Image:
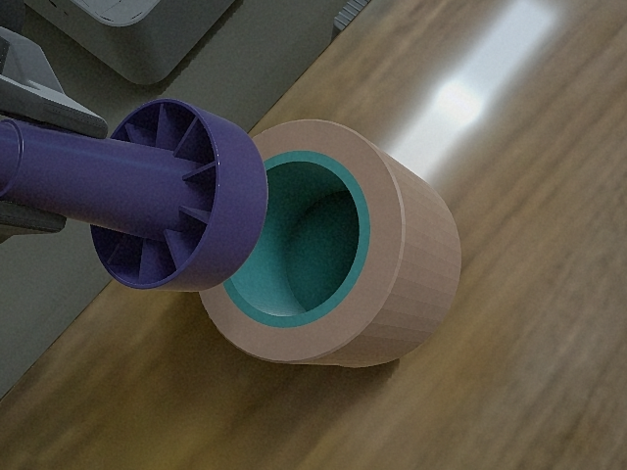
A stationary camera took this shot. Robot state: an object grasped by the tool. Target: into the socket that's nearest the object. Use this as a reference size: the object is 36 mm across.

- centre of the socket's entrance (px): (288, 237)
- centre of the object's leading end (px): (207, 206)
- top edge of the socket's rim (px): (313, 162)
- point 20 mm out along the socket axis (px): (240, 220)
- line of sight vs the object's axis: 46°
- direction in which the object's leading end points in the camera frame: [0.58, 0.13, 0.80]
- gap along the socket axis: 31.6 mm
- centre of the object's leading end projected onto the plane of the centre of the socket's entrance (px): (288, 234)
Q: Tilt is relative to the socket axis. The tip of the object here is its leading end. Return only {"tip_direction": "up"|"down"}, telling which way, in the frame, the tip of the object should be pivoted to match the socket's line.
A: {"tip_direction": "down"}
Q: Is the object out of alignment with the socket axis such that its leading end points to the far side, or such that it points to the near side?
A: near side
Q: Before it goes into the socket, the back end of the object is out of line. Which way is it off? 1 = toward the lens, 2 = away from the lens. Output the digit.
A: 2
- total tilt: 7°
